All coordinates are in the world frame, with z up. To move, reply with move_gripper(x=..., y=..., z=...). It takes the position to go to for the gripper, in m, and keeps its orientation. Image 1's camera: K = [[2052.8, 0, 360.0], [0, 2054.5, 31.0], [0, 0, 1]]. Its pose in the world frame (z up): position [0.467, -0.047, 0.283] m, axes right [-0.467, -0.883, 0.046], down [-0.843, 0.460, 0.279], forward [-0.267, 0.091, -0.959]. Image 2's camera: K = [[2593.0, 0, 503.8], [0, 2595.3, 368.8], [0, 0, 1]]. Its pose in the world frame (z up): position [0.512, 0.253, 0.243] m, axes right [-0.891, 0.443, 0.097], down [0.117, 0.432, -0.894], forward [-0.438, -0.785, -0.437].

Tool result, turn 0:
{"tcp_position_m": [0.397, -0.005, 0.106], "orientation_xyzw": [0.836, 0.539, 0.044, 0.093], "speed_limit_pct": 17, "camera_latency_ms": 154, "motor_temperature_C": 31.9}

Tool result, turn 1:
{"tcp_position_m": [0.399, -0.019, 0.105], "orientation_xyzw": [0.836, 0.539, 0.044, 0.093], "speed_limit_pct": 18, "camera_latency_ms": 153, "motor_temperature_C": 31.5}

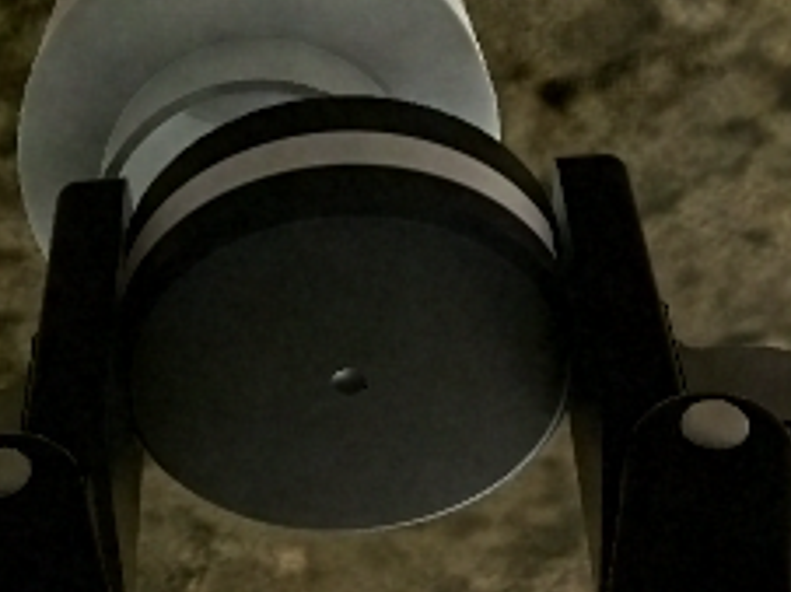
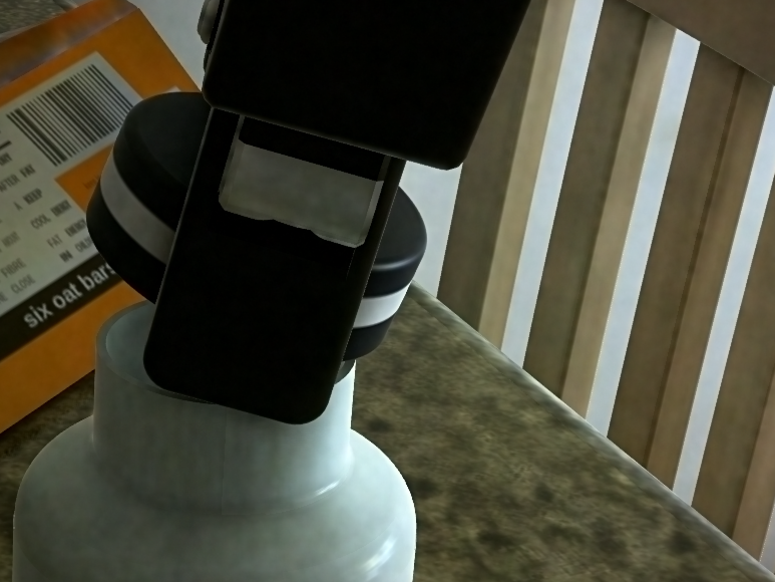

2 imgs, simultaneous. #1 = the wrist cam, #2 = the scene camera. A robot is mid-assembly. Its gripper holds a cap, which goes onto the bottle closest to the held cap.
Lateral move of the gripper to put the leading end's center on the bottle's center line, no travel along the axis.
move_gripper(x=0.403, y=-0.012, z=0.105)
